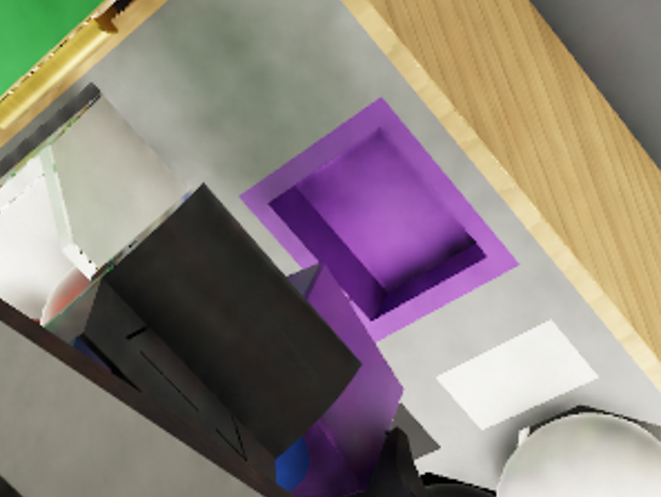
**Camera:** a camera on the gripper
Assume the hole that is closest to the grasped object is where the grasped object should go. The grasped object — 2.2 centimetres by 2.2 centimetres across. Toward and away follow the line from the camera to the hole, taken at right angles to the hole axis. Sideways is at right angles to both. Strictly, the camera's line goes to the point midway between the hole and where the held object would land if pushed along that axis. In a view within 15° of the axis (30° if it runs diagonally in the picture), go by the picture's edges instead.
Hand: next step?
Swing the grasped object's rear end 4.2° left and 7.1° away from the camera, pivoting on its leading end. Twist it 10.0° counterclockwise, as seen from its rear end. Then guide it straight in.
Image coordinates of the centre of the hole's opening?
(375,229)
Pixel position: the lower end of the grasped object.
(298,351)
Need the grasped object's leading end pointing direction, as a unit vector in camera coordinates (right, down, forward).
[0.25, -0.57, 0.79]
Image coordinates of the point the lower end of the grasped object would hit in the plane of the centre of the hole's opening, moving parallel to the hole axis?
(377,230)
